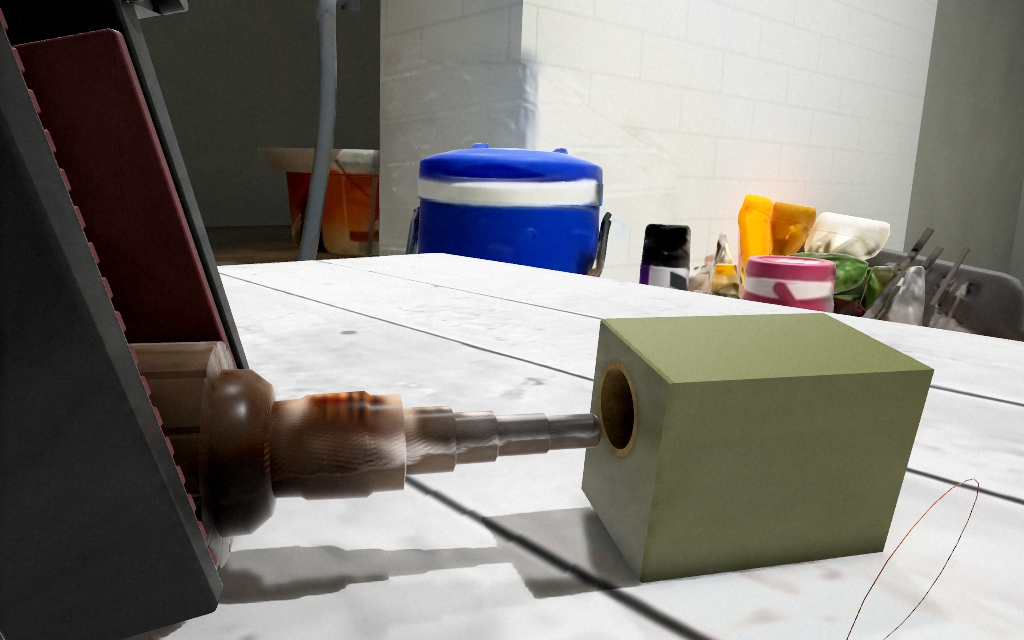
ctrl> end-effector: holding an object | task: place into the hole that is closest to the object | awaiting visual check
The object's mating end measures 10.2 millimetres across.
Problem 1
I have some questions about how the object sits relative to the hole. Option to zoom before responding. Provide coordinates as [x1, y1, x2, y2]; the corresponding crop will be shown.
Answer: [450, 250, 760, 560]
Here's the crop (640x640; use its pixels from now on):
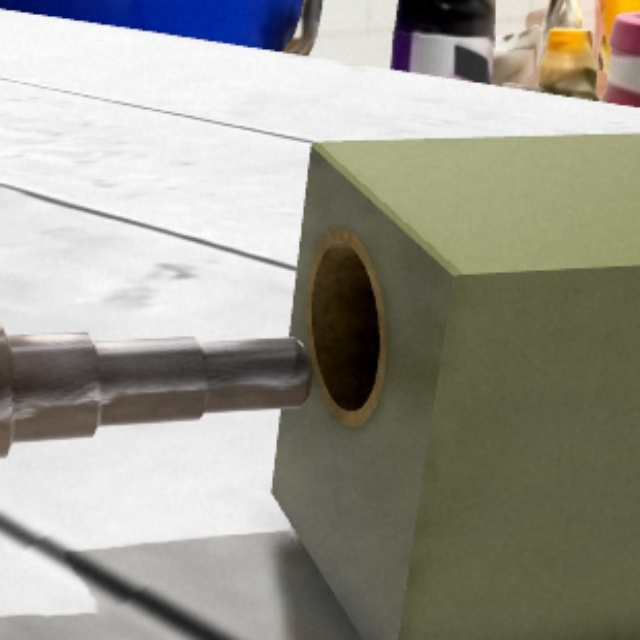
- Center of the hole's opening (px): (343, 326)
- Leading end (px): (303, 371)
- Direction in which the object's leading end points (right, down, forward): [0.98, -0.03, 0.21]
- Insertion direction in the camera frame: [0.96, -0.02, 0.27]
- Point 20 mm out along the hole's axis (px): (112, 340)
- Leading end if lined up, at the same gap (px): (292, 329)
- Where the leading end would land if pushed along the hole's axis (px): (354, 368)
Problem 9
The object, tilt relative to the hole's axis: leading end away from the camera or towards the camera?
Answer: Towards
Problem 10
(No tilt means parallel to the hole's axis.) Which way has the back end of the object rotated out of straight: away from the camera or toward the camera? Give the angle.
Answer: Away from the camera, 3.5°
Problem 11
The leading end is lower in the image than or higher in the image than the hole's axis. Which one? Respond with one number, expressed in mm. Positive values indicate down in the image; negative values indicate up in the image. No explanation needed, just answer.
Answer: 3.5
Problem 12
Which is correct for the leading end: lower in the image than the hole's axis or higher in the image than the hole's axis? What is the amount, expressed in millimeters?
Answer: 3.5 mm lower
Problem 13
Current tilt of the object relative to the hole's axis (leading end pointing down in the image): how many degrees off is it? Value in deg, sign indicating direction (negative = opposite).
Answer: 0.5
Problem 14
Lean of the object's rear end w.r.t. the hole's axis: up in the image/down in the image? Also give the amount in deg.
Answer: 0.5 degrees up
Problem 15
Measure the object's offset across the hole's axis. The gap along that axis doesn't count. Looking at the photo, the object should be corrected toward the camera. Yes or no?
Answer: No
